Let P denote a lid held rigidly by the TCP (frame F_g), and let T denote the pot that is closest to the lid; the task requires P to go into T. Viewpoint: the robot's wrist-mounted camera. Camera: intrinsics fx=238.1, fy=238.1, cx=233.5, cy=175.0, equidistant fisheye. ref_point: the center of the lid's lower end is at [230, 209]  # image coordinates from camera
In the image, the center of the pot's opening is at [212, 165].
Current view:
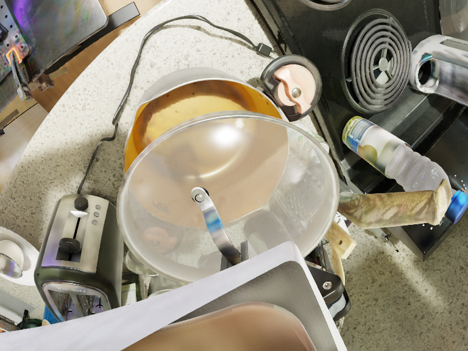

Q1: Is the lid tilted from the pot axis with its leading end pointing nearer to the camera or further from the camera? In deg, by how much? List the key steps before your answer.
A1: Leading end at [230, 209]
50 mm back along its center line: [237, 245]
If it were straight, that would be at [245, 244]
The difference has a component of 1.7 px nearer to the camera
At about 0.65 px/mm, that's 1.7 / 0.65 = 2.6 mm
Its tail end leans asin(2.6 / 50) = 3° that way, so its leading end points further from the camera
=> 3° further
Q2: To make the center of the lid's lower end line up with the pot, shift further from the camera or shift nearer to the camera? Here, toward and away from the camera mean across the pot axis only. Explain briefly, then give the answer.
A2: Leading end at [230, 209], pot at [212, 165]
Gap along the axis ≈ 75.4 mm
Pushed straight in, it lands at [214, 173]
Its miss has a component of 7.8 px further from the camera
Scale that way ≈ 0.64 px/mm
Offset = 7.8 / 0.64 = 12.2 mm
=> nearer
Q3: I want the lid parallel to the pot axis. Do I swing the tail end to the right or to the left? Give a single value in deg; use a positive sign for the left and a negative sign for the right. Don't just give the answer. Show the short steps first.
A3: Leading end at [230, 209]
50 mm back along its center line: [237, 245]
If it were straight, that would be at [245, 244]
The difference has a component of 7.4 px to the left
At about 1.09 px/mm, that's 7.4 / 1.09 = 6.8 mm
Its tail end leans asin(6.8 / 50) = 8° that way, so its leading end points to the right
=> -8
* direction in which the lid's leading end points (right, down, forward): [-0.15, -0.54, 0.83]
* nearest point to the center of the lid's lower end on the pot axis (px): [228, 201]
